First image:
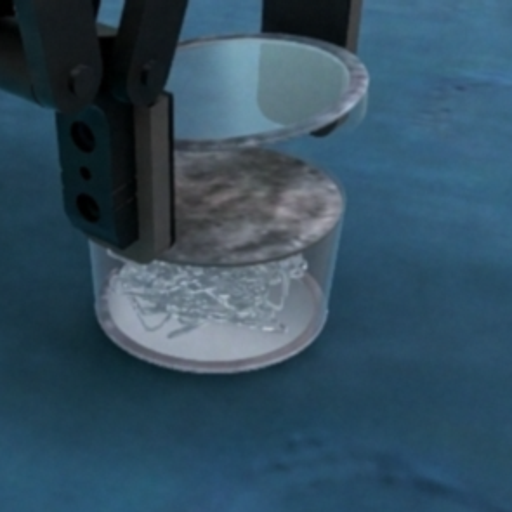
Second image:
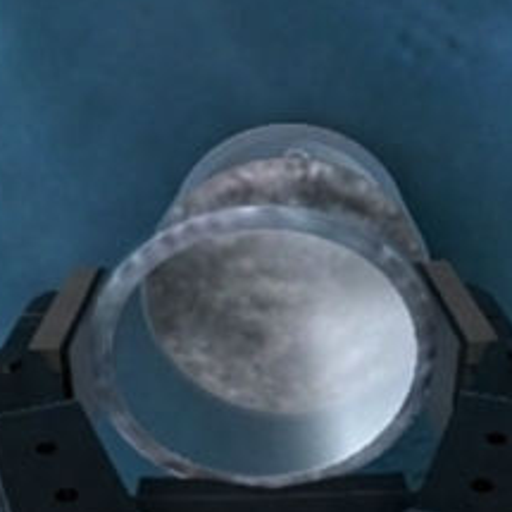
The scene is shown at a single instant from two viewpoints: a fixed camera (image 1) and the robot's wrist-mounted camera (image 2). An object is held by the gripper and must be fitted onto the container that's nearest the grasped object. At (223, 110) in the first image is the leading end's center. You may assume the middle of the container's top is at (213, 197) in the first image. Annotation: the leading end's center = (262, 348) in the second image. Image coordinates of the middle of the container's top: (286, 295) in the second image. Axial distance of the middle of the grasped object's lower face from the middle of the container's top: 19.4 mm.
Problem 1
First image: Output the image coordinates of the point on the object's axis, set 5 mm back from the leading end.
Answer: (222, 89)
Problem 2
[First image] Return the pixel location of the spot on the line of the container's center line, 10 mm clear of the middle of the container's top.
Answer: (215, 157)
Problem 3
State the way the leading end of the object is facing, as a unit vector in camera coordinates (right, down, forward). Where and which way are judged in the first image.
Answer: [0.14, 0.80, 0.58]
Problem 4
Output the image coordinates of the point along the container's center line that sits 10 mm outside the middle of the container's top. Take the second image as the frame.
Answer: (285, 319)
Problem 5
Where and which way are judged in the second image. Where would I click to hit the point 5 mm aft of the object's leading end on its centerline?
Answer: (262, 365)
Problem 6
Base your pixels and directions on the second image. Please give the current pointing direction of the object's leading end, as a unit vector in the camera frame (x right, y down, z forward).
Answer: [0.04, -0.34, 0.94]
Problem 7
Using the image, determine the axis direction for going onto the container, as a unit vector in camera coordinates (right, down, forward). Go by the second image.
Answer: [0.11, -0.27, 0.96]
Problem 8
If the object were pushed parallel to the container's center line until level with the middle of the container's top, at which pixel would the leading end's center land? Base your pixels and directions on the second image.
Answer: (267, 299)
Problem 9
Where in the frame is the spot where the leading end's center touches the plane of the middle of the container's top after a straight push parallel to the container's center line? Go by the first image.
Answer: (220, 190)
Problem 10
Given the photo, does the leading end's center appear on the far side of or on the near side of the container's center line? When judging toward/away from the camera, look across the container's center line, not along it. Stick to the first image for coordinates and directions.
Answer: far side
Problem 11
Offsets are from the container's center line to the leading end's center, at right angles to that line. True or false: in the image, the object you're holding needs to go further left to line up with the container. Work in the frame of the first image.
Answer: True
